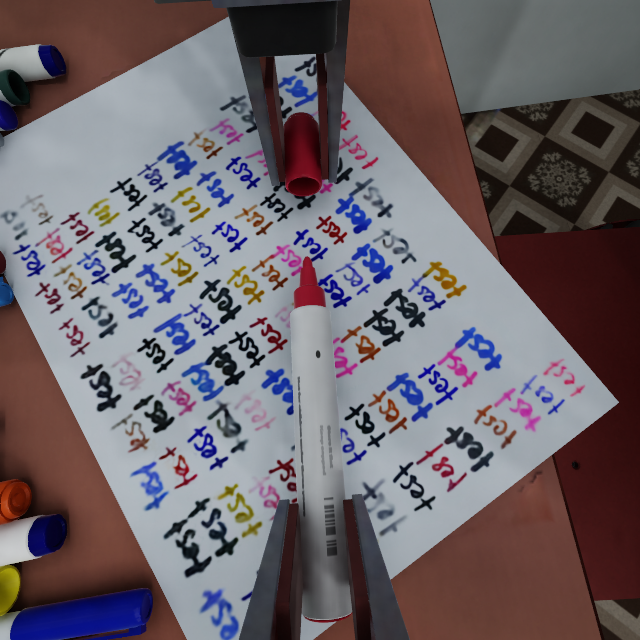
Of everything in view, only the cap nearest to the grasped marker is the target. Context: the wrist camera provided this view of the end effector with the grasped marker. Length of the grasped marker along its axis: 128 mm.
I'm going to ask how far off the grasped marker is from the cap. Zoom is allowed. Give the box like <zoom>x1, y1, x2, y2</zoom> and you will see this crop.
<zoom>240, 150, 420, 330</zoom>
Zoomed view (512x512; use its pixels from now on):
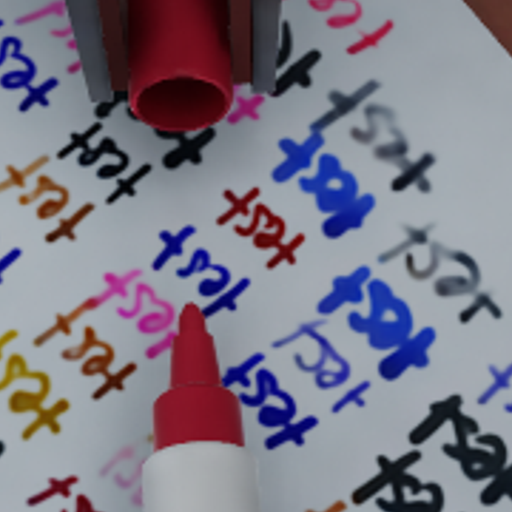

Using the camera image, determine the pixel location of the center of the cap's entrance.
x=181, y=104

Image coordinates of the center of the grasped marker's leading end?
x=190, y=301

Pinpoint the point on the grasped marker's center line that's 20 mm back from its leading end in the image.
x=197, y=420

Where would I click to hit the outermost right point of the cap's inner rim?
x=226, y=102

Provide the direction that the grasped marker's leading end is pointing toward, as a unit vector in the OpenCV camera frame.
[-0.06, -0.93, 0.37]

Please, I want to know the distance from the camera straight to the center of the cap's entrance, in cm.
18.0 cm

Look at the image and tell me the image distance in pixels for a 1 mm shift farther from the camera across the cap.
3.7

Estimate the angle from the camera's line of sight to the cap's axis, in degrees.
57

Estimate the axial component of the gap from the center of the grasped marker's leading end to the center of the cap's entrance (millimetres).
31

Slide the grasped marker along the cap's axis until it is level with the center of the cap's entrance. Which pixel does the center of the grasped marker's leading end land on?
x=182, y=119

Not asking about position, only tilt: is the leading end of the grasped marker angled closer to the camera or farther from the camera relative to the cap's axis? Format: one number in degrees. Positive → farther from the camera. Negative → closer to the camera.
8

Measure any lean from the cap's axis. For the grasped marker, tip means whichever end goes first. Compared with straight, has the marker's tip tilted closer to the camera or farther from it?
Farther from the camera.

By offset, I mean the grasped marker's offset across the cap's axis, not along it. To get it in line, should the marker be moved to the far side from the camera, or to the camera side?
To the camera side, 4 mm.

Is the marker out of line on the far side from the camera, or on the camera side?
On the far side from the camera, 4 mm.
